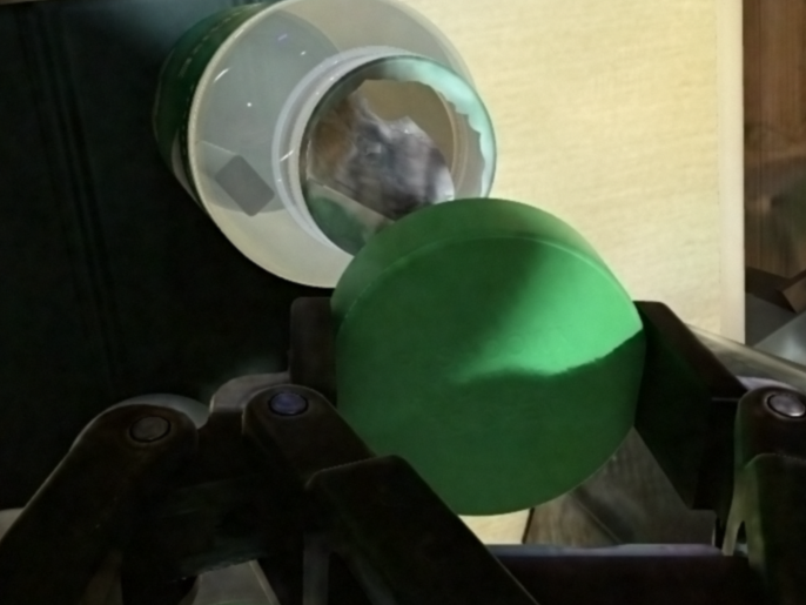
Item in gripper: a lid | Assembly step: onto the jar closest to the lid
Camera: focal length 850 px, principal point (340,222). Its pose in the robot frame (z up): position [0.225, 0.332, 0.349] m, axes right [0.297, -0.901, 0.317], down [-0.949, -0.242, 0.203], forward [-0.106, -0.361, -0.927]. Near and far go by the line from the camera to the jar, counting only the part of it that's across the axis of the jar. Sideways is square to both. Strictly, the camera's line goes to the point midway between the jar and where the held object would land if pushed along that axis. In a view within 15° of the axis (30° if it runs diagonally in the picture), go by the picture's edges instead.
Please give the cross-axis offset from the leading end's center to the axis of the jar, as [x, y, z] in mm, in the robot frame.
[29.1, 13.3, 0.0]

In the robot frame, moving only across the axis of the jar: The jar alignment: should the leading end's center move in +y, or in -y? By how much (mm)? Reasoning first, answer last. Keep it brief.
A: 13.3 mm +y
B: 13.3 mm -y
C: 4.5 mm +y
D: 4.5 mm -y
Move down in the image ≈ -25.7 mm, along [-0.98, 0.21, 0.00]
Move away from the camera ≈ -19.1 mm, along [-0.21, -0.98, 0.00]
y: -25.7 × 0.21 + -19.1 × -0.98 = 13.3 mm
Final answer: A

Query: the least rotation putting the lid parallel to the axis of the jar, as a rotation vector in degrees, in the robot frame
[14, 12, 0]

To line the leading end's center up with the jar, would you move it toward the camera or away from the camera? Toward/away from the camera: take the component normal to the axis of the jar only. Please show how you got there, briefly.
Leading end at (471,338), jar at (402,164)
Gap along the axis ≈ 29.7 mm
Pushed straight on, it lands at (413,297)
Its miss has a component of 74.3 px away from the camera
Scale that way ≈ 3.89 px/mm
Offset = 74.3 / 3.89 = 19.1 mm
Final answer: Toward

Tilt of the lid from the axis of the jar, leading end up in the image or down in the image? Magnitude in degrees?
14 degrees up

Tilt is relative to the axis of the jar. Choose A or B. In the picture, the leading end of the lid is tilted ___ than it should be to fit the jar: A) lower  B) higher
B

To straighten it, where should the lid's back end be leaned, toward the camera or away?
It should be leaned away from the camera.

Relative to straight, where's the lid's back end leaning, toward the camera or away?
It's leaning toward the camera.

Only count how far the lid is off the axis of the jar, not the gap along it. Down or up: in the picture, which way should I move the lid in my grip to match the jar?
up

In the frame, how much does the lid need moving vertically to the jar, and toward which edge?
25.7 mm, toward the top edge
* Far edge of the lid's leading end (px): (587,407)
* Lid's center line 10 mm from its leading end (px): (480,362)
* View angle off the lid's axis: 28 degrees
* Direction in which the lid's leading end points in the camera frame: [-0.02, -0.32, 0.95]
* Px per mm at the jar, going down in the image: 4.4
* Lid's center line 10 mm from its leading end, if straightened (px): (495,355)
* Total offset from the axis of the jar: 32.0 mm
